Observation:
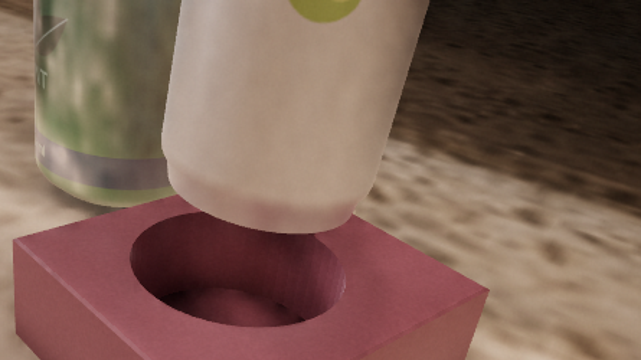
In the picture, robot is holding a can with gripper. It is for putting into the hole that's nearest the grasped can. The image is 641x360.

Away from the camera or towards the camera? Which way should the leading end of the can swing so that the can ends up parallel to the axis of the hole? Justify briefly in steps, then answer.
If it were straight, the can would be seen about 65° from end-on
It's seen about 67° from end-on
Its rear end leans 67 - 65 = 2° away from the camera, so its leading end points towards the camera
Answer: Away

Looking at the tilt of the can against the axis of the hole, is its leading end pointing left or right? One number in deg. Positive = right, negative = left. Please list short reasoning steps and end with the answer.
Leading end at (260, 189)
30 mm back along its center line: (286, 74)
If it were straight, that would be at (278, 74)
The difference has a component of 8.0 px right
At about 4.3 px/mm, that's 8.0 / 4.3 = 1.9 mm
Its rear end leans asin(1.9 / 30) = 4° that way, so its leading end points left
Answer: -4

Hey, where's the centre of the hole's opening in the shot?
(238, 262)

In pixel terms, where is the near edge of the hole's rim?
(228, 325)

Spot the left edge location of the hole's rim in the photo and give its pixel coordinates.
(131, 246)

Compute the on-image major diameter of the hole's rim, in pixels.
217

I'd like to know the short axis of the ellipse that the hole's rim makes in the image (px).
113

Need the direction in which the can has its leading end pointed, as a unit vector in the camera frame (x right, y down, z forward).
[-0.18, 0.85, 0.49]

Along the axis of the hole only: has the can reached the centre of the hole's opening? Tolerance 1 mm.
No

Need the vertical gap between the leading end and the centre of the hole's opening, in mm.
21.3

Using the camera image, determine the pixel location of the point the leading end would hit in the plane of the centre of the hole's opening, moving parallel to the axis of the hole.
(249, 261)
